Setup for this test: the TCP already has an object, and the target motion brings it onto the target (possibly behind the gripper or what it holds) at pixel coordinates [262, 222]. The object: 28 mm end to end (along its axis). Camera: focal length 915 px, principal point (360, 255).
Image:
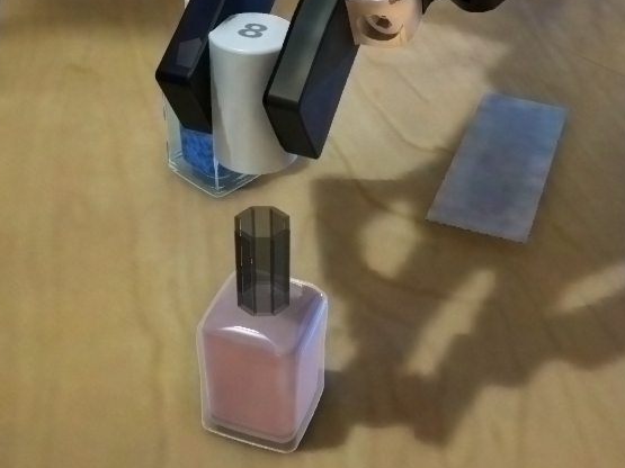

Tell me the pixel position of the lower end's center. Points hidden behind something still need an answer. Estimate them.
(255, 151)
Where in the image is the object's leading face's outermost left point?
(213, 151)
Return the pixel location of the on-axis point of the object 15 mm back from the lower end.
(254, 88)
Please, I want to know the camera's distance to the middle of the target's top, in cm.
21.0 cm
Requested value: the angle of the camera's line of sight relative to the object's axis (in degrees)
57 deg
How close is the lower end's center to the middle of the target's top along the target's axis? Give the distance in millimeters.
21 mm
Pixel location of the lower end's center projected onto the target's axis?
(261, 144)
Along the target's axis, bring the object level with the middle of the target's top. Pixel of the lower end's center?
(257, 230)
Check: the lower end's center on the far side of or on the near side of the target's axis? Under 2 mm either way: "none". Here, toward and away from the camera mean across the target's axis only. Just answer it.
near side
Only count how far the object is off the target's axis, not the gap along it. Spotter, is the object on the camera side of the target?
Yes
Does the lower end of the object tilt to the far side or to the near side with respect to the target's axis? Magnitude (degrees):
near side, 1 deg
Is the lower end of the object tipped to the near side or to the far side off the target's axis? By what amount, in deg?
near side, 1 deg
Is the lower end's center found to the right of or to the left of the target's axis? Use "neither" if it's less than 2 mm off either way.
neither
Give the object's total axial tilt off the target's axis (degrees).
1 deg
